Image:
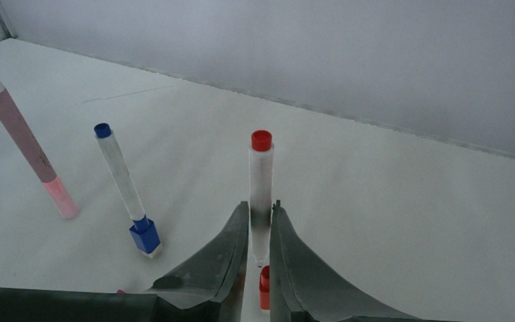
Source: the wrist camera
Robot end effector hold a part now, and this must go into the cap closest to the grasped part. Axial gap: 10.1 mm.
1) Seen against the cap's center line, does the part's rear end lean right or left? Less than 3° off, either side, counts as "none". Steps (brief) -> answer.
Lower end at (260, 266)
50 mm back along its center line: (260, 203)
If it were straight, that would be at (258, 204)
The difference has a component of 1.8 px right
At about 2.31 px/mm, that's 1.8 / 2.31 = 0.8 mm
Its rear end leans asin(0.8 / 50) = 1° that way, so its lower end points left
So: none
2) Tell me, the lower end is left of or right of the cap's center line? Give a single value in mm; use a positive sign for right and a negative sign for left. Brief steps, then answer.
Lower end at (260, 266), cap at (269, 272)
Gap along the axis ≈ 10.1 mm
Pushed straight in, it lands at (260, 275)
Its miss has a component of 8.9 px left
Scale that way ≈ 1.79 px/mm
Offset = 8.9 / 1.79 = 5.0 mm
So: -5.0
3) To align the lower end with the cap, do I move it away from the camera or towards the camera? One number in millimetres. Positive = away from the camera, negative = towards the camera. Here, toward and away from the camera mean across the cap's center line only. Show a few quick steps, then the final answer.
Lower end at (260, 266), cap at (269, 272)
Gap along the axis ≈ 10.1 mm
Pushed straight in, it lands at (260, 275)
Its miss has a component of 3.5 px towards the camera
Scale that way ≈ 1.66 px/mm
Offset = 3.5 / 1.66 = 2.1 mm
So: +2.1
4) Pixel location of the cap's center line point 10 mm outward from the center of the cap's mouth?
(269, 262)
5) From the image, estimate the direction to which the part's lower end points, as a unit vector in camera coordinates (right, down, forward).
[0.00, 0.75, 0.66]
